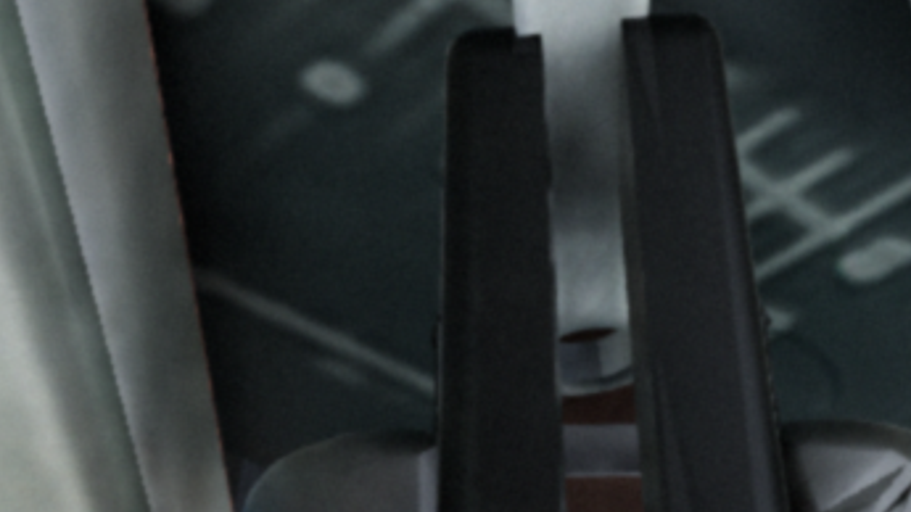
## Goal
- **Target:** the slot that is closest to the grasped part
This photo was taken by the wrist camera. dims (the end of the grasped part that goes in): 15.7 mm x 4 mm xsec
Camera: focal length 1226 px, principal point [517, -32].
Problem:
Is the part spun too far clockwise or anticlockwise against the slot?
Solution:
anticlockwise
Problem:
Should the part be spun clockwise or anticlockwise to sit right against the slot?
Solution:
clockwise
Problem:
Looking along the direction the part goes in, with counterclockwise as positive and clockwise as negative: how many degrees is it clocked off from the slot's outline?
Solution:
6°
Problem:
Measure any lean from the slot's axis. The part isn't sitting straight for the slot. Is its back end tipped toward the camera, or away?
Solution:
Toward
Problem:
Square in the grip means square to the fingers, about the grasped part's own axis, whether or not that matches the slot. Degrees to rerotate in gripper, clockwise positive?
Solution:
+5°
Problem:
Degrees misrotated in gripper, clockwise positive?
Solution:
-5°
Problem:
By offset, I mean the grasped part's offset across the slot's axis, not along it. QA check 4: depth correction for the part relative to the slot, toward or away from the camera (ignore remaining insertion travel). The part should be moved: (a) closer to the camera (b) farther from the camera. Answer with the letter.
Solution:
a
